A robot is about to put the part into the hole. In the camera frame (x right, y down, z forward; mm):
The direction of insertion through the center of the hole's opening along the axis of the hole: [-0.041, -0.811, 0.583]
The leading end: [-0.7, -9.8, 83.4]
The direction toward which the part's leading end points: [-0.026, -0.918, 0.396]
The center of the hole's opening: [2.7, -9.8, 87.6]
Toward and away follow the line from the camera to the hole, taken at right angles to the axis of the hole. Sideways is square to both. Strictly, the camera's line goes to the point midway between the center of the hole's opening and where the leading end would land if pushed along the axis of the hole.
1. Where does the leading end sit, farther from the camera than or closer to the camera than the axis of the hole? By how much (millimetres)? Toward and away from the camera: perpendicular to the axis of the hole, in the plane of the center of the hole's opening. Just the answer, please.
closer, 3.6 mm

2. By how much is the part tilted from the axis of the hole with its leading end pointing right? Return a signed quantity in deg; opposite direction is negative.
1

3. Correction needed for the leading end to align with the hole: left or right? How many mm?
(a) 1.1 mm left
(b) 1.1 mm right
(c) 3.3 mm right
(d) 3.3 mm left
c

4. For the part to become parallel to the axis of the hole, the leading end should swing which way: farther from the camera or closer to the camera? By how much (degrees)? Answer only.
farther, 12 degrees
